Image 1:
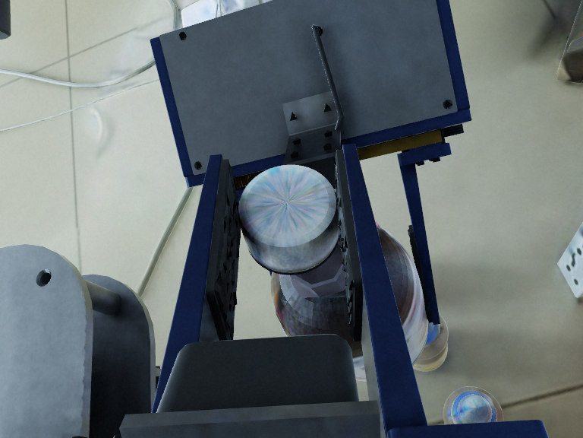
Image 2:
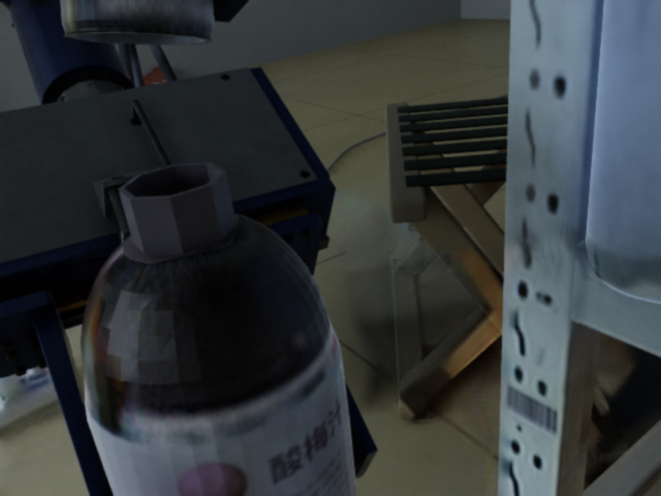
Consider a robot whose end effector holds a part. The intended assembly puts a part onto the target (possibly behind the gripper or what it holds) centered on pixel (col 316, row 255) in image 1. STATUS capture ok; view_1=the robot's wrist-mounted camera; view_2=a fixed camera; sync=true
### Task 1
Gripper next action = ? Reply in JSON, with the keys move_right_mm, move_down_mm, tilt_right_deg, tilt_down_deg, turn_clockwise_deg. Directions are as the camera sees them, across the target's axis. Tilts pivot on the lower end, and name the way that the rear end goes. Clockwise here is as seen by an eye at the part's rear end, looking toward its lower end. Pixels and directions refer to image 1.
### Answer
{"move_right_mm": 0.0, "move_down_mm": -2.7, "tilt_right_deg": -11, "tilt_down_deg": 9, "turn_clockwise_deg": 0}

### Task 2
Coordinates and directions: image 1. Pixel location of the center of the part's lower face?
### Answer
(292, 232)

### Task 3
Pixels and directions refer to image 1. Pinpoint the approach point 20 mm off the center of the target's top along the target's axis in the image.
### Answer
(303, 238)

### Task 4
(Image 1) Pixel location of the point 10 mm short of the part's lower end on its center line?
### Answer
(289, 216)

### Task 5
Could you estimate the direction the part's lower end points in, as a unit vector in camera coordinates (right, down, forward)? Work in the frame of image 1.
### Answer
[0.10, 0.52, 0.85]

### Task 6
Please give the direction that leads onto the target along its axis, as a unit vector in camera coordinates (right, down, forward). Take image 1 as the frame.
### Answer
[0.28, 0.37, 0.88]

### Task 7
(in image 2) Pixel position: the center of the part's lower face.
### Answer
(140, 39)

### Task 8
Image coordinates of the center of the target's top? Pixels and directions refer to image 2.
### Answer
(172, 179)

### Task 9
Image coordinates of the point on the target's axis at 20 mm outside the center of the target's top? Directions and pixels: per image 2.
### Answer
(153, 99)

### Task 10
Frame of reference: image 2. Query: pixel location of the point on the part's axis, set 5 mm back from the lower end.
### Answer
(139, 15)

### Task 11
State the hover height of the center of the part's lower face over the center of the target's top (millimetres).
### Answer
33.8

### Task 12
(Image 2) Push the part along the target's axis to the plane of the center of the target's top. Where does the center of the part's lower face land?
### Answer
(173, 182)

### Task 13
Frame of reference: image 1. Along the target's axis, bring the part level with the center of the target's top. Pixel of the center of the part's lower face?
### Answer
(316, 261)
